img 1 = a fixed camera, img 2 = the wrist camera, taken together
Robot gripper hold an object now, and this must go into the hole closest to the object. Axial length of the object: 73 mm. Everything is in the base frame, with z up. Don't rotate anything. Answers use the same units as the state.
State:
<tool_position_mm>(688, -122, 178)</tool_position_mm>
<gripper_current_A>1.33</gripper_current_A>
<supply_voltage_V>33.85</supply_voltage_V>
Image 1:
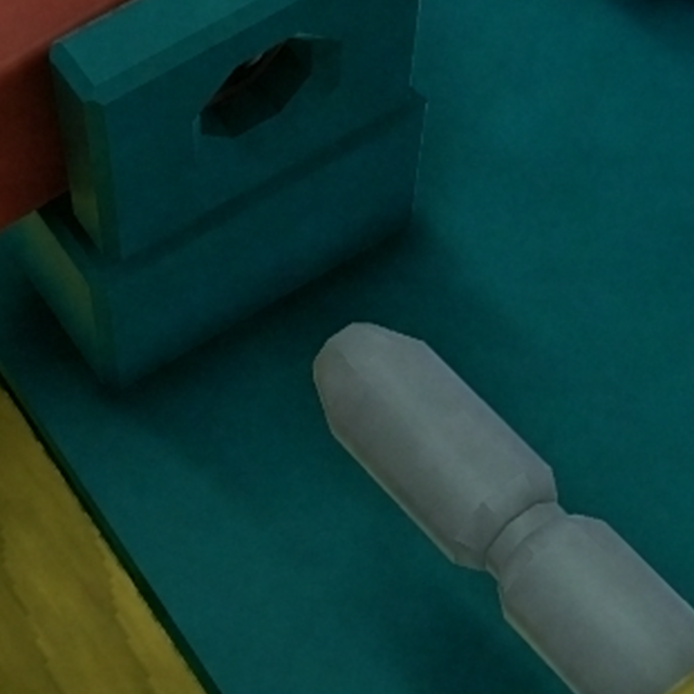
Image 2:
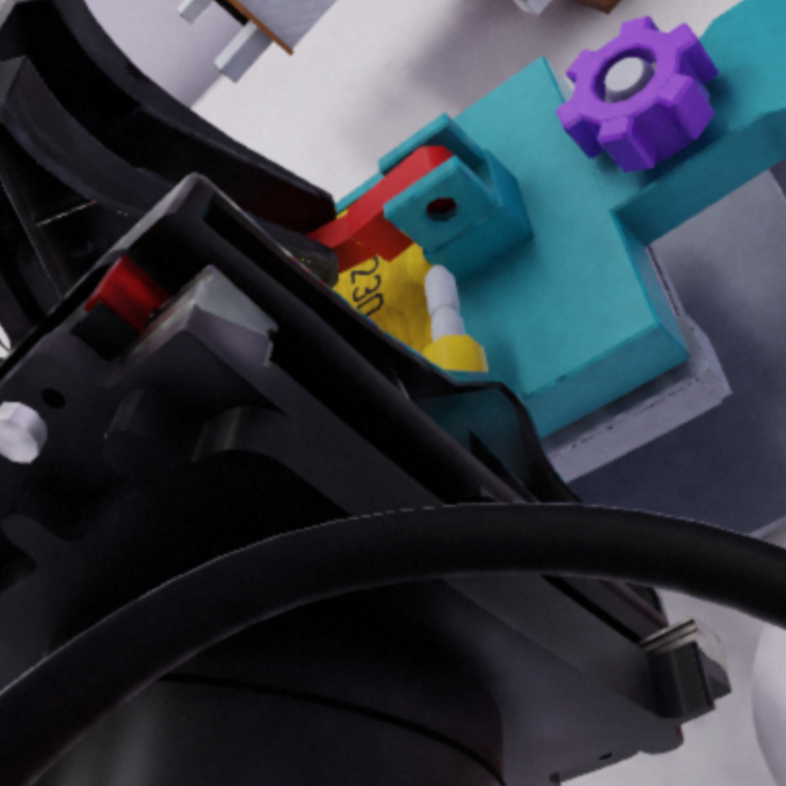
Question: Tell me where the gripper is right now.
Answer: (688, -122, 178)
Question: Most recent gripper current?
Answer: 1.33 A
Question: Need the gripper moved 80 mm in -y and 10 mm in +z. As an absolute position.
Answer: (688, -202, 188)
